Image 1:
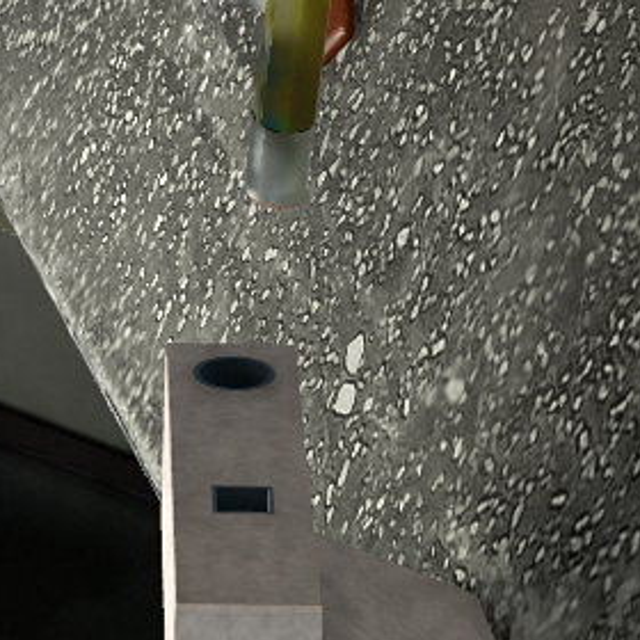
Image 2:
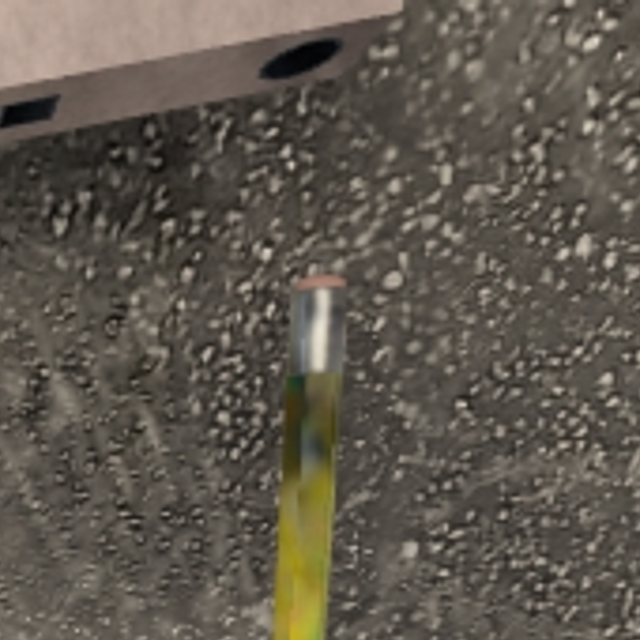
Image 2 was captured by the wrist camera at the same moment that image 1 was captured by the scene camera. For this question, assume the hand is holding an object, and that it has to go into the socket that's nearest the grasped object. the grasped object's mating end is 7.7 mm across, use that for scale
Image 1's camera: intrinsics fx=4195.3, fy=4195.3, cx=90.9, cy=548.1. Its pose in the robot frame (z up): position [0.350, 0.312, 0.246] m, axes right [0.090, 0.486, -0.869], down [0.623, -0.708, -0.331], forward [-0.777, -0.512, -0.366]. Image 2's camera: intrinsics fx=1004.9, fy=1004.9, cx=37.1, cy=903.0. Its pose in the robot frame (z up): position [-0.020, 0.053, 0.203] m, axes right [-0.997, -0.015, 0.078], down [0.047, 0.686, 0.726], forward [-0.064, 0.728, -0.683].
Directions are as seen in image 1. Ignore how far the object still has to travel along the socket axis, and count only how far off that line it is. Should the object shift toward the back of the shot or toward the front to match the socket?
Toward the front
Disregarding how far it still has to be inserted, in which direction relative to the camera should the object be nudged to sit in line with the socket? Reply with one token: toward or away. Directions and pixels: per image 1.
toward
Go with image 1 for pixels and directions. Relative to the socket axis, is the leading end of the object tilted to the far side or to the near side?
far side
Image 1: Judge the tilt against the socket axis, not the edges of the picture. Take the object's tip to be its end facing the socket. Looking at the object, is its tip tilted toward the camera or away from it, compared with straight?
away
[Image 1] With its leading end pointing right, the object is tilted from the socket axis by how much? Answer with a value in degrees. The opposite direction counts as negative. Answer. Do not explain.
-4
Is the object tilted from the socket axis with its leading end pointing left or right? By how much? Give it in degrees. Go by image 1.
left, 4°
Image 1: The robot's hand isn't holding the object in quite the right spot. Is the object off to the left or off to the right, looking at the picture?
It's off to the right.
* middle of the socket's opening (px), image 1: (234, 373)
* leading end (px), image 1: (274, 199)
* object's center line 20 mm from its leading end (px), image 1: (292, 56)
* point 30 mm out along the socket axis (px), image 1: (241, 147)
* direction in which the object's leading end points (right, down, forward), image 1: [-0.08, 0.79, 0.60]
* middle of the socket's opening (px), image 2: (300, 59)
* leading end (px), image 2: (317, 278)
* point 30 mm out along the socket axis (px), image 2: (329, 334)
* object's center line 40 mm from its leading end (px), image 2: (298, 592)
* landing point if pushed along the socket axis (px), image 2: (296, 74)
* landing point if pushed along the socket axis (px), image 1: (268, 369)
